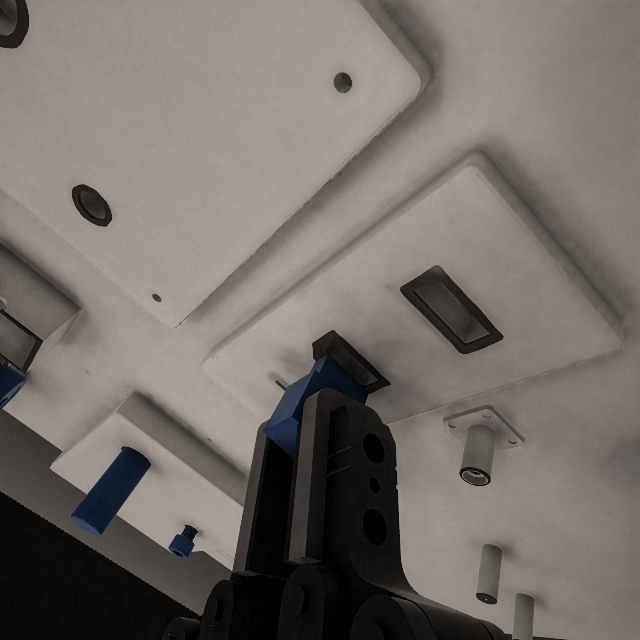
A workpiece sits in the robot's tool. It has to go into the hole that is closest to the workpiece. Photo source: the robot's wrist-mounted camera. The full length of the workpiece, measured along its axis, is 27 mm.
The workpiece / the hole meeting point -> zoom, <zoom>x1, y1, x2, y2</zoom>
<zoom>270, 320, 410, 460</zoom>
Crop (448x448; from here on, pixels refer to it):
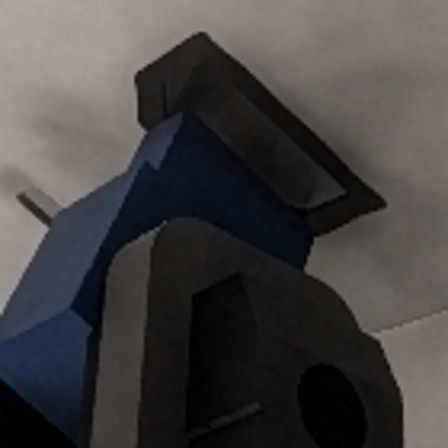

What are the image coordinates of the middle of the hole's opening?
[241, 145]

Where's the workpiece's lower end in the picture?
[224, 187]

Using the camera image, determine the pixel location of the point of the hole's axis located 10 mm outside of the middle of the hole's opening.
[202, 229]

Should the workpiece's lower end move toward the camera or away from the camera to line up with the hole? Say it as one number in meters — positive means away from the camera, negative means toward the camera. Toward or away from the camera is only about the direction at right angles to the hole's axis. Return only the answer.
-0.003

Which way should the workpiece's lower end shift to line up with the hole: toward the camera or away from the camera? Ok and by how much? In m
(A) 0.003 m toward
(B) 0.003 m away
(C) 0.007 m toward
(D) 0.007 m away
A

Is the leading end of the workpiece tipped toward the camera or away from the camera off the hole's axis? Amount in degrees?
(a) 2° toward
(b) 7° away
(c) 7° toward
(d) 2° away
b

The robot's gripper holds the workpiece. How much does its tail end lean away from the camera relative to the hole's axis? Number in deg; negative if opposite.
-7

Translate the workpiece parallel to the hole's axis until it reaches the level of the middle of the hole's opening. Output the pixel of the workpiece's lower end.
[234, 165]

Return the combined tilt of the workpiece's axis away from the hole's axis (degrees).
7°
